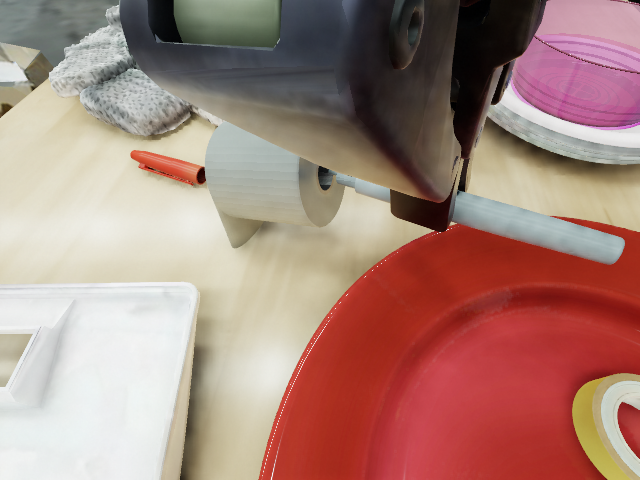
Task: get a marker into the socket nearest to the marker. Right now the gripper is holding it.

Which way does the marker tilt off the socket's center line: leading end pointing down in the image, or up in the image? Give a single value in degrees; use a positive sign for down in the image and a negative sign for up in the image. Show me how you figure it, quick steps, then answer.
Leading end at (328, 170)
50 mm back along its center line: (440, 202)
If it were straight, that would be at (447, 174)
The difference has a component of 27.6 px down in the image
At about 2.69 px/mm, that's 27.6 / 2.69 = 10.3 mm
Its rear end leans asin(10.3 / 50) = 12° that way, so its leading end points up in the image
Final answer: -12

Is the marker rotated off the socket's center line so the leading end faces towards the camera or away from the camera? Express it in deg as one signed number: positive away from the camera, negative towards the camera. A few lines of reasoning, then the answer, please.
If it were straight, the marker would be seen about 65° from end-on
It's seen about 61° from end-on
Its rear end leans 65 - 61 = 4° towards the camera, so its leading end points away from the camera
Final answer: +4

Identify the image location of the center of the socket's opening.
(326, 172)

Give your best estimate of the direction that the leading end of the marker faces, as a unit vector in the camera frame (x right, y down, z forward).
[-0.83, -0.33, 0.45]

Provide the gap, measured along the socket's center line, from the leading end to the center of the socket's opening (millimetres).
1.2 mm

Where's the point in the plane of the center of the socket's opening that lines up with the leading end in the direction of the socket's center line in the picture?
(326, 170)

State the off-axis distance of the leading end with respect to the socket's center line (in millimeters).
1.0 mm
